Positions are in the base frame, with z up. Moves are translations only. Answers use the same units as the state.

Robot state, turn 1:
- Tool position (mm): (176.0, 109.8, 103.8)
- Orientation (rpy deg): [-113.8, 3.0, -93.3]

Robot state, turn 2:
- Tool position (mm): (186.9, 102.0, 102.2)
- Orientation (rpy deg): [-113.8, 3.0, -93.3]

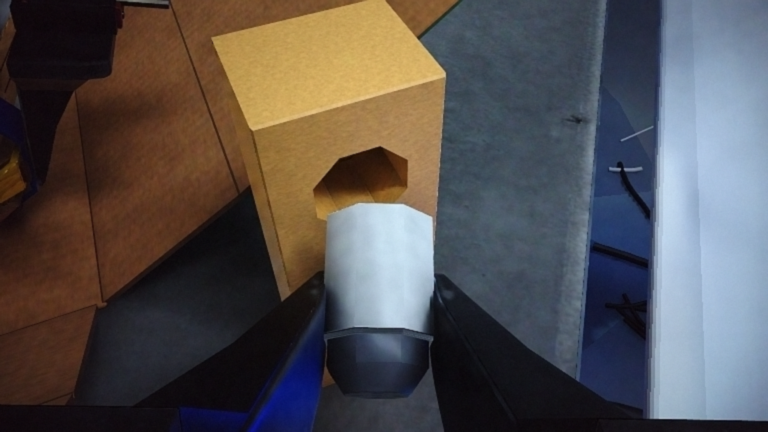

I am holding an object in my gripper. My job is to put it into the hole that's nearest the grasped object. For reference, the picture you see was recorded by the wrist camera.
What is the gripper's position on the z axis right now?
102.2
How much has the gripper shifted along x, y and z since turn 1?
(10.9, -7.8, -1.6)
